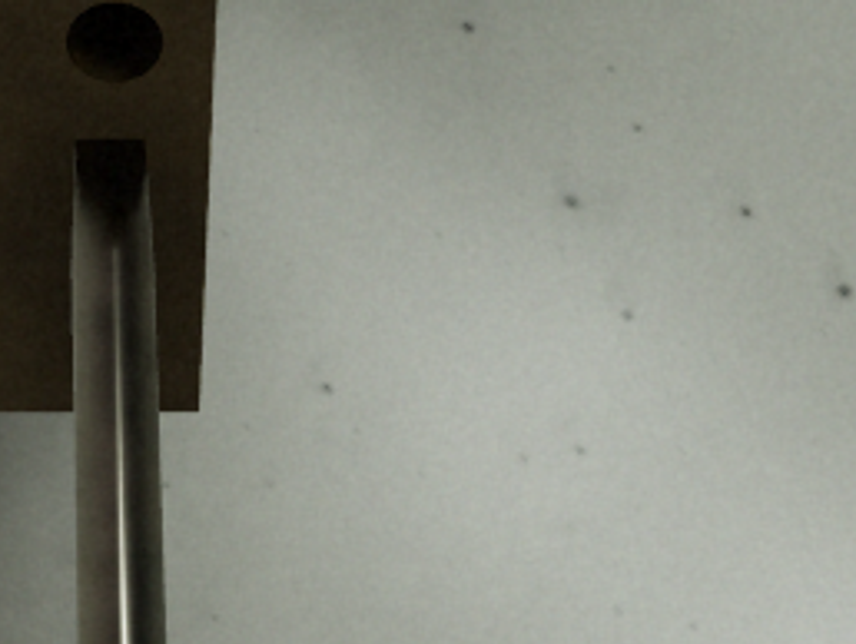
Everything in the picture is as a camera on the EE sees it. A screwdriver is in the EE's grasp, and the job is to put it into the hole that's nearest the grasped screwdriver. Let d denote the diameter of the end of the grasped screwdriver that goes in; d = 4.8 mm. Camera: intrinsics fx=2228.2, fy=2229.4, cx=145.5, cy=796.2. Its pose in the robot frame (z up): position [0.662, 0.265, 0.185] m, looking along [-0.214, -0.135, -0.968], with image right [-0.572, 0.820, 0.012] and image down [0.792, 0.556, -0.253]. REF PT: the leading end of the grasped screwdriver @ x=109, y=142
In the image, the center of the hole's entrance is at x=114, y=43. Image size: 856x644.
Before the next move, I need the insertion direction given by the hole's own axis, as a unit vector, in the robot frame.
[-0.78, -0.55, -0.31]

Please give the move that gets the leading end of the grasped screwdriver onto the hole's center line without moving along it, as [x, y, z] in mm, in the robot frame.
[-1.5, -0.7, 5.1]

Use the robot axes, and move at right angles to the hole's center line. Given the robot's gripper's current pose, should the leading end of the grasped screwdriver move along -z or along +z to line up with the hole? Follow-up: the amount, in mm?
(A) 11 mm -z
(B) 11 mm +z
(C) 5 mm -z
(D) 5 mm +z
D

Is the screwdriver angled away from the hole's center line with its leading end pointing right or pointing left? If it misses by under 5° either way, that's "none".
none

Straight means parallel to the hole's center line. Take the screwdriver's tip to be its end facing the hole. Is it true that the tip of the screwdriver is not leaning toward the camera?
No

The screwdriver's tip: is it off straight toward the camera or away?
Toward, by 8°.

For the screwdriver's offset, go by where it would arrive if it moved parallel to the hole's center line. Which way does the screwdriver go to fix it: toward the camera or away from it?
Toward the camera, 5 mm.

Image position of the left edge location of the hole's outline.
x=66, y=42

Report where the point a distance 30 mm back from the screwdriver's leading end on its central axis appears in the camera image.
x=120, y=575

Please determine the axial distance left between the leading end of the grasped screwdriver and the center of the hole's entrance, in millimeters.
2 mm

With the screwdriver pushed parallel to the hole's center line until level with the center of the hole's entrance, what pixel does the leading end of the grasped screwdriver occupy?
x=109, y=115

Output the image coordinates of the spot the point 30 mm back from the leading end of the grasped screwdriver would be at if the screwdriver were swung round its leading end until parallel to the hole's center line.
x=108, y=530
